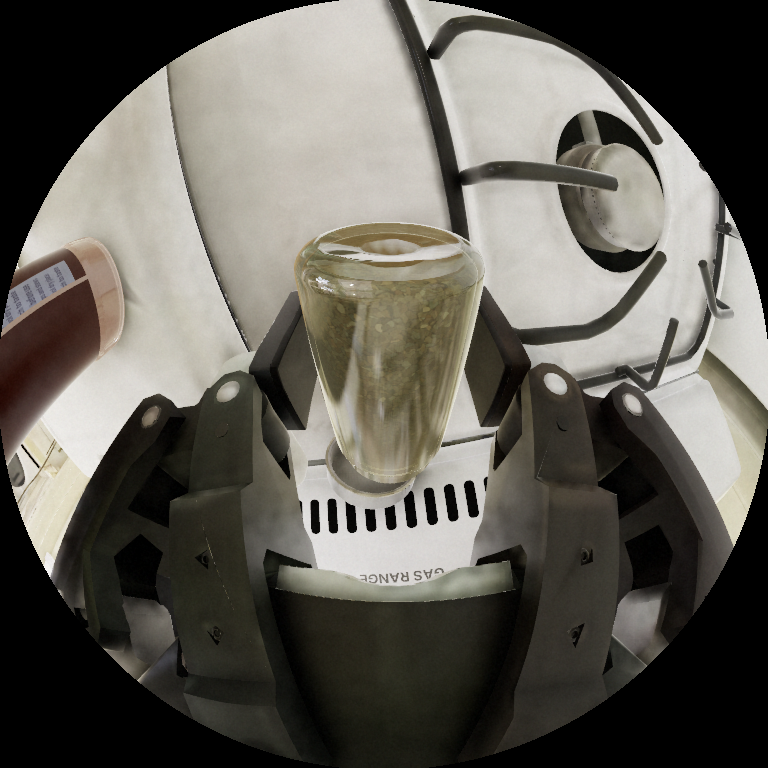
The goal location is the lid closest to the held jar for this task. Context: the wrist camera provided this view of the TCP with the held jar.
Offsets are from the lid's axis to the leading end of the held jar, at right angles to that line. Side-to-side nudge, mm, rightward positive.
-6 mm
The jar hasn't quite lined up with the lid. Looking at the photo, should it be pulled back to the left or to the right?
It should be pulled back to the left.
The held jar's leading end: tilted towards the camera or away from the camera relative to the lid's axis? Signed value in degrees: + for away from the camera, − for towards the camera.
12.3
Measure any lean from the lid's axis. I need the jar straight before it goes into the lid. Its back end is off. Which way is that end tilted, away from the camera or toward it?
Toward the camera.
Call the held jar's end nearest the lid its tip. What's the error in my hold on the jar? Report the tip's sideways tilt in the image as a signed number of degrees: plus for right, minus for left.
6.0°
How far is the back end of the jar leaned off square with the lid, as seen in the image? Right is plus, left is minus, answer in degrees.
-6.0°
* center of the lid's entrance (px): (373, 456)
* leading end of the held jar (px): (389, 442)
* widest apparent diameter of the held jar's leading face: 89 px
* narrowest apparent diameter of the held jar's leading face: 76 px
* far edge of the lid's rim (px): (379, 427)
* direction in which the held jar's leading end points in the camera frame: [0.01, 0.68, 0.73]
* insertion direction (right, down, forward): [-0.12, 0.81, 0.58]
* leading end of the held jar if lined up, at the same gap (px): (375, 441)
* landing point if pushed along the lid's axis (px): (386, 457)
